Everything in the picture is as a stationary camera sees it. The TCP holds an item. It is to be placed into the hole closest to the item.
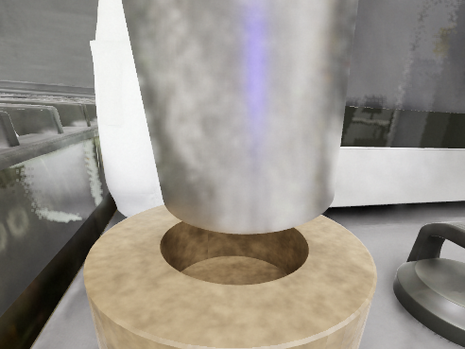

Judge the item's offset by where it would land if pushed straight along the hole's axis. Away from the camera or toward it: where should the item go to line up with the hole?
Away from it
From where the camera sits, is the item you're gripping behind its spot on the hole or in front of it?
In front
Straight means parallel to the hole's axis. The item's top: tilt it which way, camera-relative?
Away from the camera.
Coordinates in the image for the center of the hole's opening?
(236, 239)
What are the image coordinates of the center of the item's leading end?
(248, 191)
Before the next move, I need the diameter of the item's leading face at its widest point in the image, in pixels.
168 px
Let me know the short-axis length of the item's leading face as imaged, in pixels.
72 px
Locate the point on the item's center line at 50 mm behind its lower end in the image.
(244, 66)
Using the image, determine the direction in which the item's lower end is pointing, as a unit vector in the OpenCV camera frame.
[0.02, 0.87, 0.49]
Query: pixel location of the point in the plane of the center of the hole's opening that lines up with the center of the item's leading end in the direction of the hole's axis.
(245, 248)
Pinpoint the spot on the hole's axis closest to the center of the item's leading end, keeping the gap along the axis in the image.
(238, 185)
